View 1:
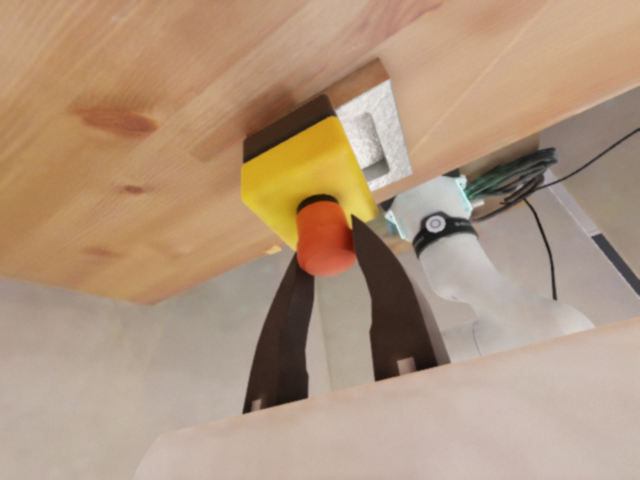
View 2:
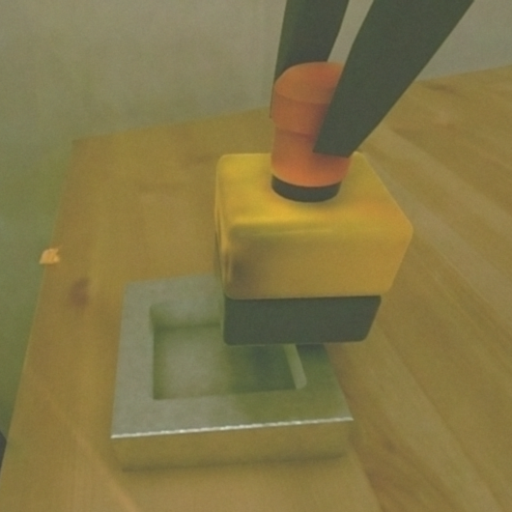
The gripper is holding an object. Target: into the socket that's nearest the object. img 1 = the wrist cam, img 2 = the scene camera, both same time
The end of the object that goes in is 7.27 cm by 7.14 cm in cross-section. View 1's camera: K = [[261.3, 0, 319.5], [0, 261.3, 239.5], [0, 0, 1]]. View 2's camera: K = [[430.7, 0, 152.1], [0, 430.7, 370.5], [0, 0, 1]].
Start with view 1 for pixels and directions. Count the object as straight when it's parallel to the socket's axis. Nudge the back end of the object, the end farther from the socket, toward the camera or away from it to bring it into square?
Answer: Away from it

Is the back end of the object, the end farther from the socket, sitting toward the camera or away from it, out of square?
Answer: Toward the camera

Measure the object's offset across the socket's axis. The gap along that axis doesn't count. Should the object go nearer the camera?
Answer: No

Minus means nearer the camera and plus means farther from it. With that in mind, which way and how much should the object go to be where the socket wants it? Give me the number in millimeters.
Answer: +31.0 mm

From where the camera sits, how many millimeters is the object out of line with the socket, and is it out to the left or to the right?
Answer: 28.4 mm, to the left

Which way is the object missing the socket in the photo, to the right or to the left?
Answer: It's missing it to the left.
